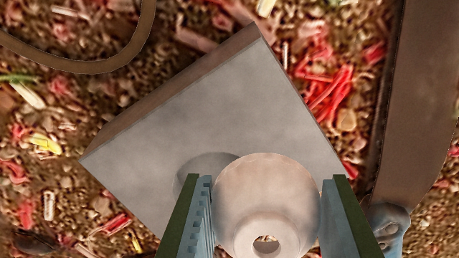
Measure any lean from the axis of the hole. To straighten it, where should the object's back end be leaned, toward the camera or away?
It should be leaned away from the camera.
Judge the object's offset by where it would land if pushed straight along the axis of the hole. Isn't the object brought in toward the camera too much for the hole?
Yes
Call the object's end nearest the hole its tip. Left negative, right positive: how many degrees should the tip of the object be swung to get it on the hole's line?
-4.6°
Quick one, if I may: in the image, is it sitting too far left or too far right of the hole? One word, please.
right
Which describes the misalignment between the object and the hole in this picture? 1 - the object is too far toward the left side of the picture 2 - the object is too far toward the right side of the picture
2
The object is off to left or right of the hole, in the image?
Right
